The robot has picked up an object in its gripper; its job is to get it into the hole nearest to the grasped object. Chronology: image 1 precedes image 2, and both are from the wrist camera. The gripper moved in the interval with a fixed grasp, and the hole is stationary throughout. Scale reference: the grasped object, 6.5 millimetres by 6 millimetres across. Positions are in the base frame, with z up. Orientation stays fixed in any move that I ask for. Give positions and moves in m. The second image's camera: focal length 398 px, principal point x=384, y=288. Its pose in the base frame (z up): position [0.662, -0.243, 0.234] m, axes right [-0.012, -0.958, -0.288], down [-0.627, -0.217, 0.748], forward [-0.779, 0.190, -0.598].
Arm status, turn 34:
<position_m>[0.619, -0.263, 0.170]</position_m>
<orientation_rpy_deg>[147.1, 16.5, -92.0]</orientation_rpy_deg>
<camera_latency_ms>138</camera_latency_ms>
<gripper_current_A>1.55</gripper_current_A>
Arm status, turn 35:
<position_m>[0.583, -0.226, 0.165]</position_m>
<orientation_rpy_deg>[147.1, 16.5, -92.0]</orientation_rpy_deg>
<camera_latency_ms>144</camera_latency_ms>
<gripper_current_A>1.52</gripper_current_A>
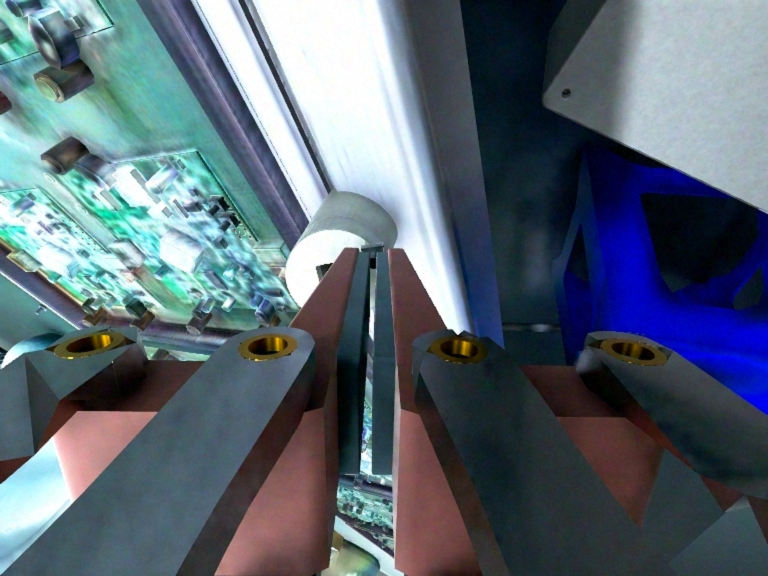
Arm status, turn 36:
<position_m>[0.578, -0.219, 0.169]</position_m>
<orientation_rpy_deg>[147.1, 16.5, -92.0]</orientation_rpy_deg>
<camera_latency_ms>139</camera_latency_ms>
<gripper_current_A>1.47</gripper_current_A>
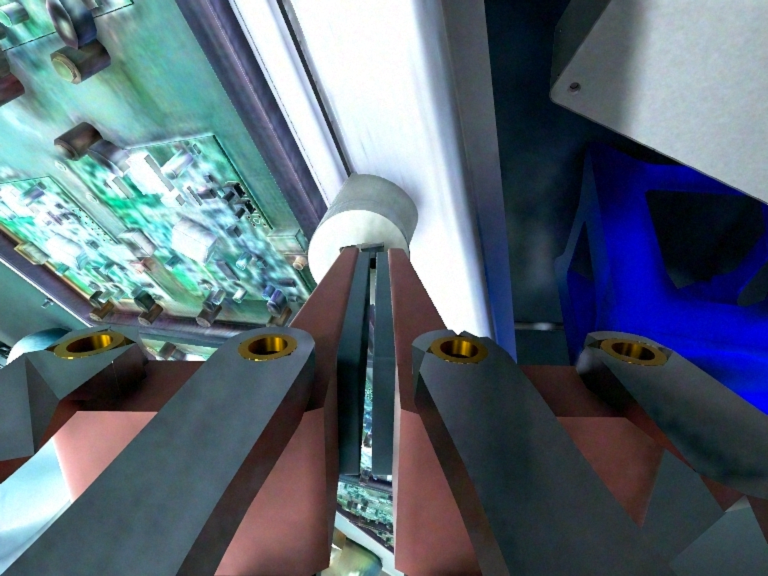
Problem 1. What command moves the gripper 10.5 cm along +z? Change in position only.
[0.000, 0.000, 0.105]

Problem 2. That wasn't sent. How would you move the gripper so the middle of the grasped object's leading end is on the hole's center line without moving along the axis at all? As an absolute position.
[0.576, -0.215, 0.172]
